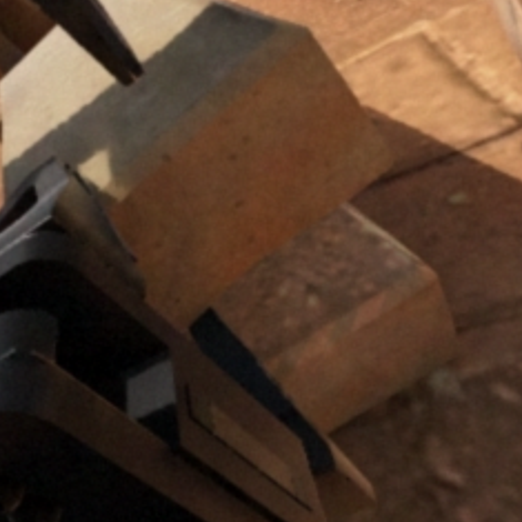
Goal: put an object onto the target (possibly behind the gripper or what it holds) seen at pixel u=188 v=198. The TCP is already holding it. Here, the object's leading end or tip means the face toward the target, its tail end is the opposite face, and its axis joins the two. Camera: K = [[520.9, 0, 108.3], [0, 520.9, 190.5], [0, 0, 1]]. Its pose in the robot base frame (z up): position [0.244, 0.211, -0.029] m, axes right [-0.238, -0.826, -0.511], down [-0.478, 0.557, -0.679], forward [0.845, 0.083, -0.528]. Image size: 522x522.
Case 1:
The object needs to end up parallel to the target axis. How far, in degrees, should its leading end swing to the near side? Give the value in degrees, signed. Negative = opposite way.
-3
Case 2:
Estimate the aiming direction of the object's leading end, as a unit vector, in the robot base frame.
[-0.07, -0.16, -0.98]
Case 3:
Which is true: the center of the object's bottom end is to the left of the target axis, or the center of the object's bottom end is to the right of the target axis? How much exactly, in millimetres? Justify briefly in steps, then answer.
Leading end at (156, 146), target at (188, 198)
Gap along the axis ≈ 33.4 mm
Pushed straight on, it lands at (189, 197)
Its miss has a component of 1.3 px right
Scale that way ≈ 2.12 px/mm
Offset = 1.3 / 2.12 = 0.6 mm
Answer: 0.6 mm right
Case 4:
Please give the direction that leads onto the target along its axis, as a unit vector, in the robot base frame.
[0.00, 0.00, -1.00]
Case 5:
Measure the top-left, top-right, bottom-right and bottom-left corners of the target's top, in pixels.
(72, 164), (193, 81), (426, 268), (178, 422)
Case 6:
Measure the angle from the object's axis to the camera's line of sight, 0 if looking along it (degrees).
63
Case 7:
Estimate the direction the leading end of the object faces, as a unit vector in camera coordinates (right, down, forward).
[0.65, 0.61, 0.45]
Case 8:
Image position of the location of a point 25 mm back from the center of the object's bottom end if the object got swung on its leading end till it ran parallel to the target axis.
(129, 103)
